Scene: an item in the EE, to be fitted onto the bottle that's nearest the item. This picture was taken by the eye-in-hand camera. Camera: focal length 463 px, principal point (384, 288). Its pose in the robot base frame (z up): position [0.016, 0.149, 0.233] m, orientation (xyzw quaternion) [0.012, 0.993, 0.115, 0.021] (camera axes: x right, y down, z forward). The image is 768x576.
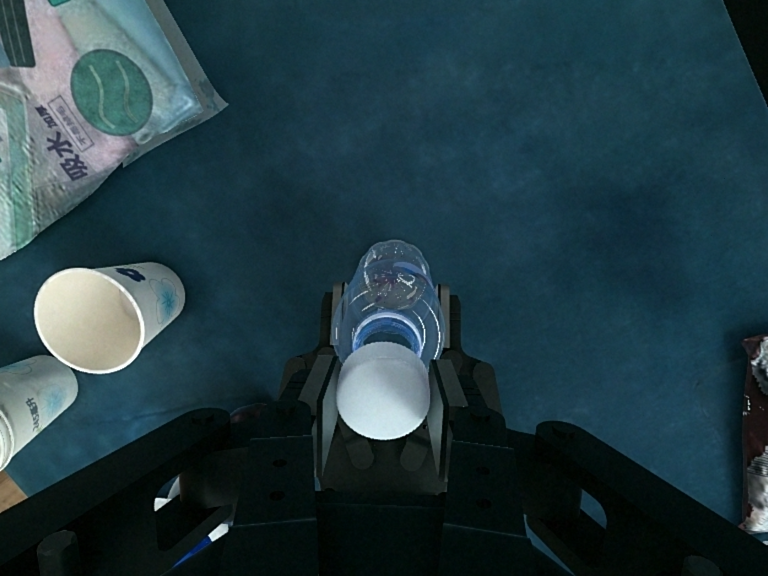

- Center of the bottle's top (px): (386, 357)
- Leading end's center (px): (383, 382)
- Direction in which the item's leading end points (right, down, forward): [0.02, -0.31, 0.95]
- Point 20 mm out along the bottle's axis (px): (384, 377)
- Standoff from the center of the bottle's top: 35.7 mm
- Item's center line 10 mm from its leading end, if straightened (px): (382, 395)
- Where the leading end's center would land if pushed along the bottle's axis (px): (387, 346)

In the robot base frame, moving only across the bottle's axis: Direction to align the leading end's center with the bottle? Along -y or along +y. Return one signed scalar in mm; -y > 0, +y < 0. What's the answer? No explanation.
-5.0

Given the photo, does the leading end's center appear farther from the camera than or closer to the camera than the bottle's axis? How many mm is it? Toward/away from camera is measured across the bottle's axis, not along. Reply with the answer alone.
Closer, 5.0 mm

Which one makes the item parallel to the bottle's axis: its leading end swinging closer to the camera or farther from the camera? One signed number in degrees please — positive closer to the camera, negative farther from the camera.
-5

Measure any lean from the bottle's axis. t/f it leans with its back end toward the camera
false

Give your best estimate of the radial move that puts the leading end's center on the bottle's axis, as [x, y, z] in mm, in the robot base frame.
[0.5, 5.0, 0.0]

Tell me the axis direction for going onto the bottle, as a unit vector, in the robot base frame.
[0.00, 0.00, -1.00]
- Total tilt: 5°
